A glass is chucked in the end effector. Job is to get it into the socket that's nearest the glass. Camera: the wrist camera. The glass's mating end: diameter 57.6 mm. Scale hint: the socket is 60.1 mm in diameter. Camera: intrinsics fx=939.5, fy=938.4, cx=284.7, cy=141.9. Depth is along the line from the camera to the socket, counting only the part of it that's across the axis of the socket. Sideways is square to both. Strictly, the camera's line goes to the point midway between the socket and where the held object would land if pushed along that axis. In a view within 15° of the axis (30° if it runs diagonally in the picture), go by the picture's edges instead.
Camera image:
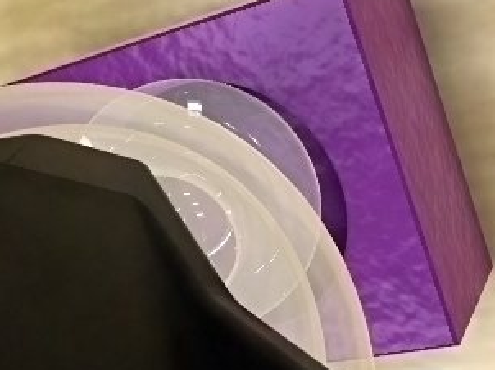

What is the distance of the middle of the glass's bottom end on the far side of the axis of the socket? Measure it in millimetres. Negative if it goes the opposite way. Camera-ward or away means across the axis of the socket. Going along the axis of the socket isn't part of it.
0

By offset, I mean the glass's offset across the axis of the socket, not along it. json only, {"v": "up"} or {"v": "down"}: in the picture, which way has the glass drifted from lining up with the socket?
{"v": "up"}

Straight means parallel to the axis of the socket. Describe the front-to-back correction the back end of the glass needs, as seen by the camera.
Leaning away from the camera

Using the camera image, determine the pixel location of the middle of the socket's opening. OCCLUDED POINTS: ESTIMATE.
[222, 209]

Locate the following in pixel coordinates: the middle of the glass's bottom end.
[192, 205]

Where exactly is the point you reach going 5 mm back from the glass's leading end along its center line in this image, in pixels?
[187, 212]

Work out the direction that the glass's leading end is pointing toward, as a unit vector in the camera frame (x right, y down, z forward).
[0.11, -0.23, 0.97]

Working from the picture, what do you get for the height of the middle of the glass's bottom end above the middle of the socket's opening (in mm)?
8 mm

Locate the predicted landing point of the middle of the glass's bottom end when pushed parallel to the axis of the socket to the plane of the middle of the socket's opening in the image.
[209, 192]
